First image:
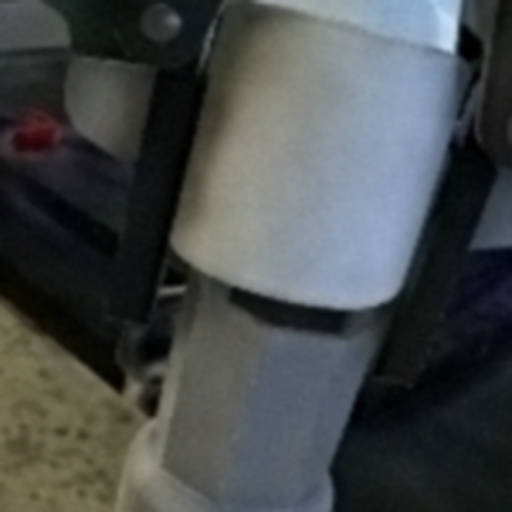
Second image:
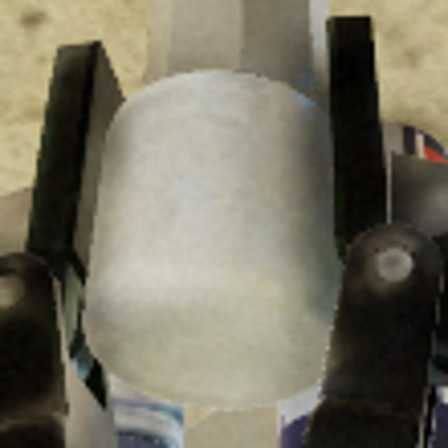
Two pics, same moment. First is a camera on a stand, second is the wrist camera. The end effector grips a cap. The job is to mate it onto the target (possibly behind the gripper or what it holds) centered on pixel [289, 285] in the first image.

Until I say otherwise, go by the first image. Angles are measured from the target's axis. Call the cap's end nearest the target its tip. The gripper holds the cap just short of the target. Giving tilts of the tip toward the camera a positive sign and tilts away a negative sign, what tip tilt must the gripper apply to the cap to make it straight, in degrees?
-7°
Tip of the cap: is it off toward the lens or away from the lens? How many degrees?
Toward the lens, 7°
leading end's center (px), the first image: (280, 264)
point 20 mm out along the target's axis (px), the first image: (327, 163)
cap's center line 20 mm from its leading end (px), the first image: (316, 135)
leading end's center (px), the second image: (223, 147)
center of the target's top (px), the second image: (238, 133)
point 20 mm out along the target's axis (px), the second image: (236, 245)
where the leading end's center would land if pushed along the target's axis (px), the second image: (224, 132)
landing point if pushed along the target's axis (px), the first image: (276, 280)
